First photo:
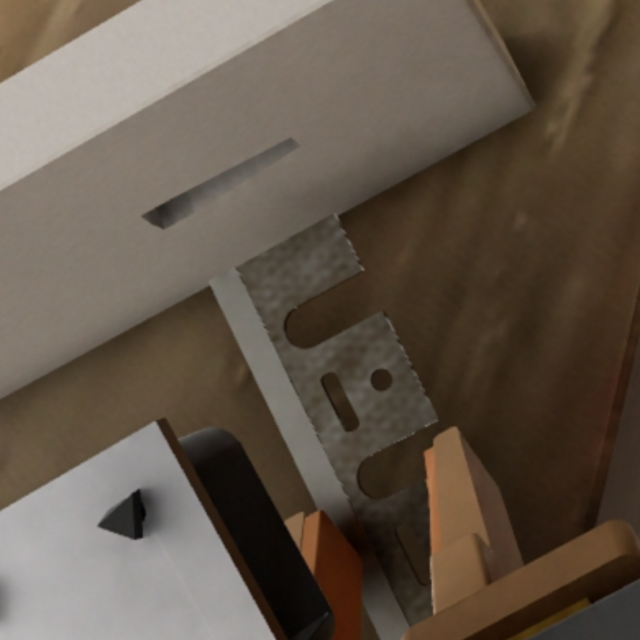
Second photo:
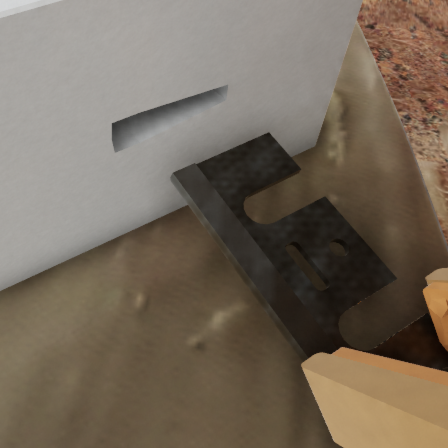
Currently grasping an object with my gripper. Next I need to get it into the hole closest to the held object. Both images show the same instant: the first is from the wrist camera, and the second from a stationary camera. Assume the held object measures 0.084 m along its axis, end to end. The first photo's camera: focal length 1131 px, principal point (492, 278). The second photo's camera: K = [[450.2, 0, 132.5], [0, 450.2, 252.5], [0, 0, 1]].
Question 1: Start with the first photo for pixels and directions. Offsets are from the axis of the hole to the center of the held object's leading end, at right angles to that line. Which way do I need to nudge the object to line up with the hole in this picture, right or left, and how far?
Left, 3.8 mm
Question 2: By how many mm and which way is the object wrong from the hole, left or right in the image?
3.8 mm right
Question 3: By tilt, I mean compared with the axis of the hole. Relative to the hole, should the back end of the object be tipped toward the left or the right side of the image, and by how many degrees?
Toward the left side, 5 degrees
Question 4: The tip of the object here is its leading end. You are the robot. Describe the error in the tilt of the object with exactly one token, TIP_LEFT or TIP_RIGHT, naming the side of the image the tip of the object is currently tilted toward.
TIP_LEFT
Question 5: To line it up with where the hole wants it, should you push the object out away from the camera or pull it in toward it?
Pull in
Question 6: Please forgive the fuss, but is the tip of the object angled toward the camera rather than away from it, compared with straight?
Yes
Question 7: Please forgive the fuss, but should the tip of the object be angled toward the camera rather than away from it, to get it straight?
No
